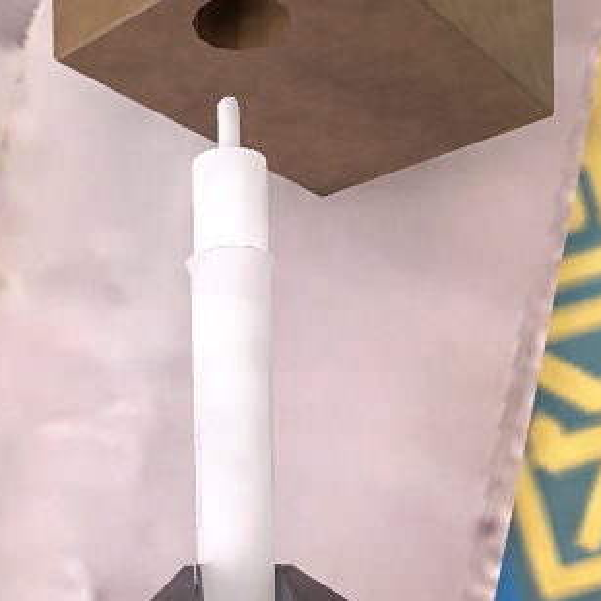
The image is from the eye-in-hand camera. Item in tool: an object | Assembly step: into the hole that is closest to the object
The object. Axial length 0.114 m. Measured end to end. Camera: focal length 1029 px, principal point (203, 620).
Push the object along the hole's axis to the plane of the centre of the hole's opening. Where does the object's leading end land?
(227, 38)
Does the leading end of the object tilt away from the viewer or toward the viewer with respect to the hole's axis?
Toward
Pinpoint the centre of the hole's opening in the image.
(241, 23)
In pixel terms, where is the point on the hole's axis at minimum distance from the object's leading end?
(242, 83)
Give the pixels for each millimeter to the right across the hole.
7.9
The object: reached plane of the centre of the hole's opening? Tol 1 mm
No
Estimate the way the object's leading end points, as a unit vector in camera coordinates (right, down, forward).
[-0.02, -1.00, -0.02]
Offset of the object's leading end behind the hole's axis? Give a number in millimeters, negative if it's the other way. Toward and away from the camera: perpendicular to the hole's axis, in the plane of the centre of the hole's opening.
3.2
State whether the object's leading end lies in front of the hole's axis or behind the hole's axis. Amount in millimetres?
Behind, 3.2 mm
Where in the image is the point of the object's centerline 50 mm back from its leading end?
(235, 485)
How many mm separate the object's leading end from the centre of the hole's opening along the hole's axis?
7.7 mm
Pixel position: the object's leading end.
(228, 97)
